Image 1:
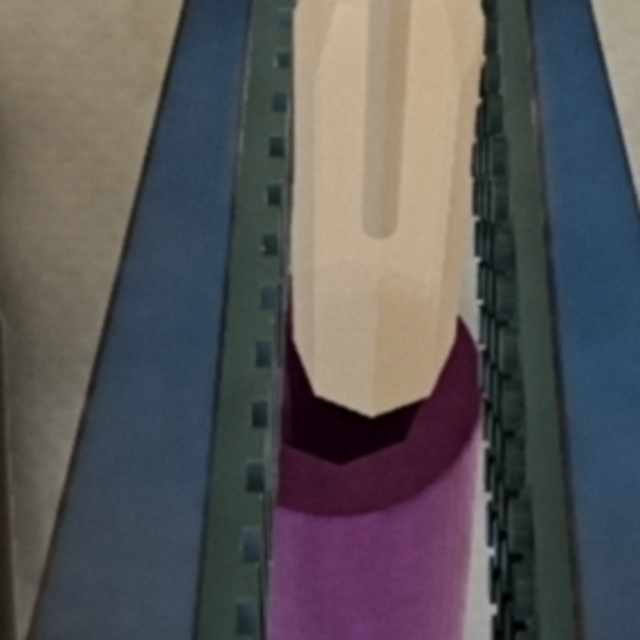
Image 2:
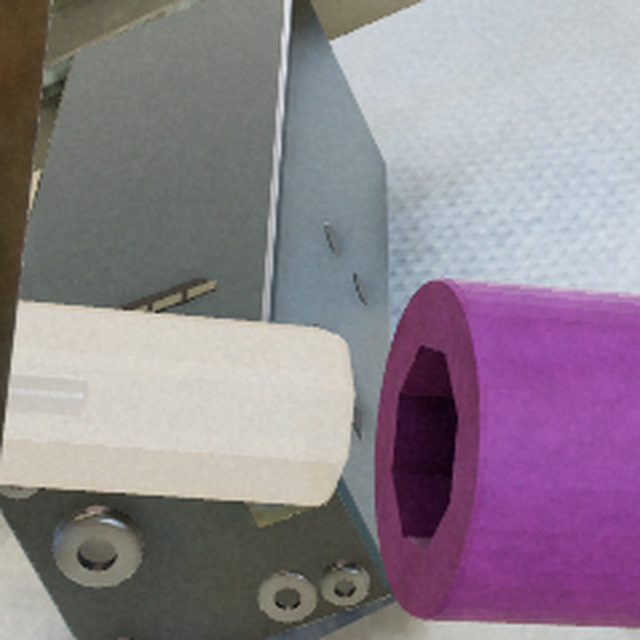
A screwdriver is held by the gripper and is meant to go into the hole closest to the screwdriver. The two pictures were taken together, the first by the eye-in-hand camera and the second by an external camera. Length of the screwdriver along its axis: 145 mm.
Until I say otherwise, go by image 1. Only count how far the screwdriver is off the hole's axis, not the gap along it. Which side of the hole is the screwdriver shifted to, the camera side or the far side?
The camera side, 1 mm.

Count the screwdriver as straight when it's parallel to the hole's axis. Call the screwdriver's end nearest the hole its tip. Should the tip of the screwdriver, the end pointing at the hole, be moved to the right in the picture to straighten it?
Yes

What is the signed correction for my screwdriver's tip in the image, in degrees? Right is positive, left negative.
2°

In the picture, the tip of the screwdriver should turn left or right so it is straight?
right

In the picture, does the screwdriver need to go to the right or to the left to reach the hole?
It needs to go to the left.

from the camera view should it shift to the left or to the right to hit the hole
to the left
